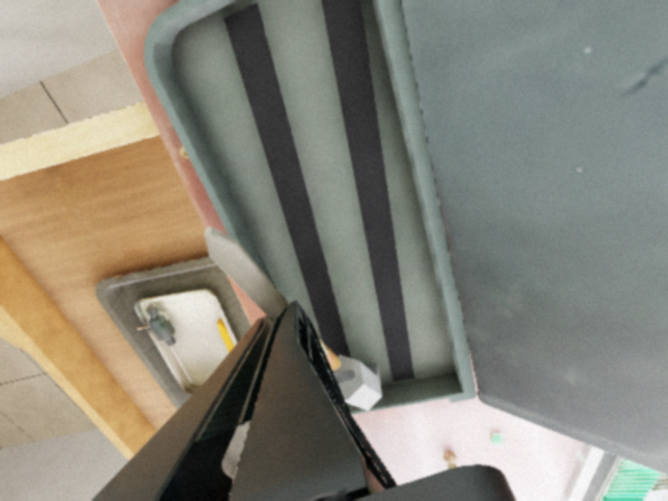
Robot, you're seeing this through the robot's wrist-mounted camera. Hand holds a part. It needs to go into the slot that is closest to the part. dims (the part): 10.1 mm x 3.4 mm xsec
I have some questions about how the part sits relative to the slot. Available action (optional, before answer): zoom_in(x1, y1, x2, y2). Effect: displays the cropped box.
zoom_in(260, 280, 400, 420)
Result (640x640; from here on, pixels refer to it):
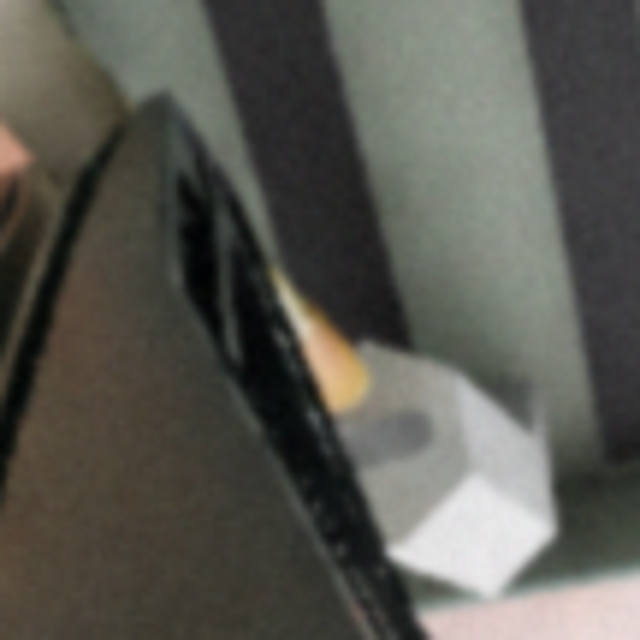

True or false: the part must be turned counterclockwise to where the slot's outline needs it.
False

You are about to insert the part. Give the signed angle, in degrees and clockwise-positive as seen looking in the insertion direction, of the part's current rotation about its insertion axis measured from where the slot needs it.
-7°

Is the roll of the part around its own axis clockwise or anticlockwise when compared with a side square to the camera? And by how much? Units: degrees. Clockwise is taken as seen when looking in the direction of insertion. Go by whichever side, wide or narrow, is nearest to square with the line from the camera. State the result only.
Clockwise, 27 degrees

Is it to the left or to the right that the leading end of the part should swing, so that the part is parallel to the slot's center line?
Left

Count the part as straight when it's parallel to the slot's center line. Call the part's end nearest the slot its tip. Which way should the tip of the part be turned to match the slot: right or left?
Left

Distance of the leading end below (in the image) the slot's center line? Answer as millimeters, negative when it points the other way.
-3.8

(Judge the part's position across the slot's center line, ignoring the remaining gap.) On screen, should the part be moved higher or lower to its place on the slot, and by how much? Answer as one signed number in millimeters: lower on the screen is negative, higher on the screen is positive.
-3.8 mm

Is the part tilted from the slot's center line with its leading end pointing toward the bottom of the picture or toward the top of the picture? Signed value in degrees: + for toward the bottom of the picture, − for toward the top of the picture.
+12

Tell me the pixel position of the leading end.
[324, 401]

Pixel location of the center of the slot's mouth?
[378, 441]

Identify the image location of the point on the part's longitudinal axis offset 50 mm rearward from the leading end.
[72, 119]

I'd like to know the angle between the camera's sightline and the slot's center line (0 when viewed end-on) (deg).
21 degrees

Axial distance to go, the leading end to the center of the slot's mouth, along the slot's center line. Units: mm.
1.3 mm

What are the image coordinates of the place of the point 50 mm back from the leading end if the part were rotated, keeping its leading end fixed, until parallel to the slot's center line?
[91, 248]

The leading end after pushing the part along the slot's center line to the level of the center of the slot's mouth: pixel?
[328, 404]

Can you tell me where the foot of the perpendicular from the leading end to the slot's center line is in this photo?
[374, 439]
